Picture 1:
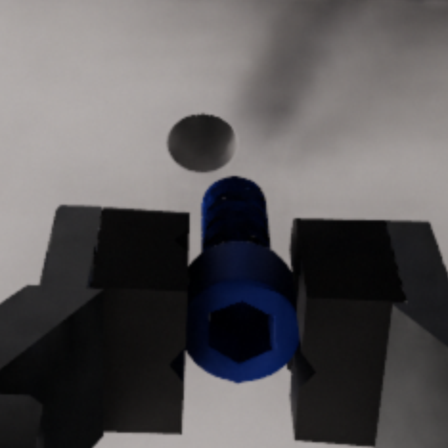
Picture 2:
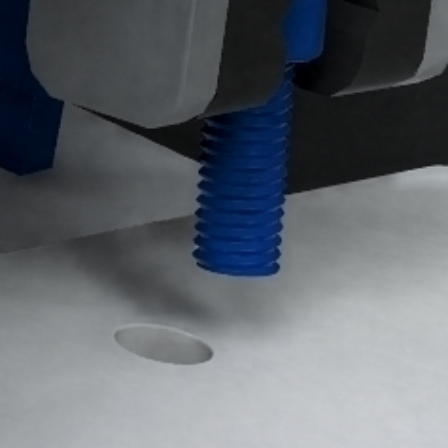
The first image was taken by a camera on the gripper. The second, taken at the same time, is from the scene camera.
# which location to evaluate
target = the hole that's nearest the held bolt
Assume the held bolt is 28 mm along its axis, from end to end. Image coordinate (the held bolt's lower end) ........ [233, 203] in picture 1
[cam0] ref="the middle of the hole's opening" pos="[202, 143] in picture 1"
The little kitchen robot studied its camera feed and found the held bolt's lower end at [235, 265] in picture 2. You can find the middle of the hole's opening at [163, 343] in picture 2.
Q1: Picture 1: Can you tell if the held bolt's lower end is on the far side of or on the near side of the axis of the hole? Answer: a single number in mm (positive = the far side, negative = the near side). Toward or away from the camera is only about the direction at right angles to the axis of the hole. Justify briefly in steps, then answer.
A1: Picture 1: leading end at [233, 203], hole at [202, 143]
Picture 2: leading end at [235, 265], hole at [163, 343]
Let g be the gap along the axis, d the offset away from picture 1's camera, and s the offset to the right in picture 1
s ≈ 4.0 mm
In picture 1 it looks 7.4 mm out along the axis: 0.56 g + 0.83 d - 0.02 s = 7.4
In picture 2 it looks 8.3 mm out along the axis: 0.94 g - 0.19 d + 0.29 s = 8.3
Solving: g = 8.3 mm, d = 3.4 mm
=> +3.4
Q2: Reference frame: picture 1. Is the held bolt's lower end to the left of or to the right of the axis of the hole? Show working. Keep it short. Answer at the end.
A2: Leading end at [233, 203], hole at [202, 143]
Gap along the axis ≈ 8.4 mm
Pushed straight in, it lands at [232, 165]
Its miss has a component of 30.1 px right
Scale that way ≈ 7.57 px/mm
Offset = 30.1 / 7.57 = 4.0 mm
=> Right
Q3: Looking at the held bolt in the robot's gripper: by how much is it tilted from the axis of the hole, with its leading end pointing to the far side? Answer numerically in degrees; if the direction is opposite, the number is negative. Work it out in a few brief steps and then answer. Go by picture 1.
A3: If it were straight, the held bolt would be seen about 37° from end-on
It's seen about 28° from end-on
Its rear end leans 37 - 28 = 9° to the near side, so its leading end points to the far side
=> +9
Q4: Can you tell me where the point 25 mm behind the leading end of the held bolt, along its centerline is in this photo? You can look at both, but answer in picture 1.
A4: [239, 314]
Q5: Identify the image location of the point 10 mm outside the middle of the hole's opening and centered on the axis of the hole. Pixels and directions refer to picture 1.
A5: [201, 188]
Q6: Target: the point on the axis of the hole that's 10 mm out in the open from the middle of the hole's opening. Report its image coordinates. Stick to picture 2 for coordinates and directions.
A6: [184, 242]
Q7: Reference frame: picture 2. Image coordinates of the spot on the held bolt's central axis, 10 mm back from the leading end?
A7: [243, 159]
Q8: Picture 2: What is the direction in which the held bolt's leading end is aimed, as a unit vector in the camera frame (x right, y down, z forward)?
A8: [-0.11, 0.94, 0.31]
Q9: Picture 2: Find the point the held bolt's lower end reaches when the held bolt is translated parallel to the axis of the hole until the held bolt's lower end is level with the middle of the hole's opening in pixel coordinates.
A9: [218, 348]
